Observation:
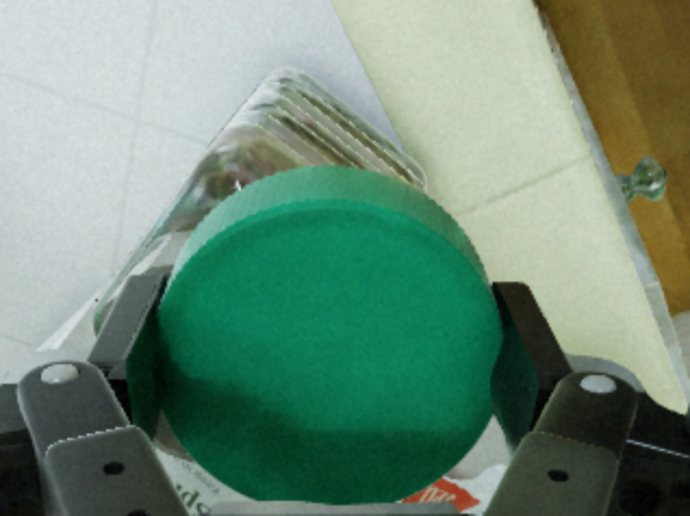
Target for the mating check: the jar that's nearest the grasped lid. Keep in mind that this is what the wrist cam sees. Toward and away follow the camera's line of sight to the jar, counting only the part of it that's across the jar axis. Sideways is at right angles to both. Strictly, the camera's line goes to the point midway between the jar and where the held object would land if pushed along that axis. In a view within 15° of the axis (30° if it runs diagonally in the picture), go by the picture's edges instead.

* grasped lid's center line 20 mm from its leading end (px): (330, 370)
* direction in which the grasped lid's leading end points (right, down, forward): [-0.04, -0.46, 0.89]
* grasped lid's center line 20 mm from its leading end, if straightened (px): (315, 379)
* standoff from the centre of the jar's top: 9.7 mm
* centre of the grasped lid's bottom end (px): (330, 324)
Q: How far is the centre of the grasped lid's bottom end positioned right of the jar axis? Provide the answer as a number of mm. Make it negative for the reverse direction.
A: 18.7
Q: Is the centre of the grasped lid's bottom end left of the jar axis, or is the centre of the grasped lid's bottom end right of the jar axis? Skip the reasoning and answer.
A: right
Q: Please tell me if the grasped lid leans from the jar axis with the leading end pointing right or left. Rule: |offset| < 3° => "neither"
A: left
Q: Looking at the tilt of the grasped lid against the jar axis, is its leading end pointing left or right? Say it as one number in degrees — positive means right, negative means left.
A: -6
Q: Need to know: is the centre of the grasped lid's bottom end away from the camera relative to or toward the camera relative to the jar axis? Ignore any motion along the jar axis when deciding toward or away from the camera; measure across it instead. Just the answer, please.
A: toward
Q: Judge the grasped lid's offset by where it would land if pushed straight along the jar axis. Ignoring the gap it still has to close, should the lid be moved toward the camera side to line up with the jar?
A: No
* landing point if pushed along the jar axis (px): (337, 302)
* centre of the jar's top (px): (219, 374)
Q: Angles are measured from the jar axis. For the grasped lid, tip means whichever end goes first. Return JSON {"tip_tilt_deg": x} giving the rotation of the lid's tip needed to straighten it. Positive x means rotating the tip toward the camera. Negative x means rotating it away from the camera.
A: {"tip_tilt_deg": 8}
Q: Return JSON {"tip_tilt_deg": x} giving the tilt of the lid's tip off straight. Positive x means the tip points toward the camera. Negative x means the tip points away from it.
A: {"tip_tilt_deg": -8}
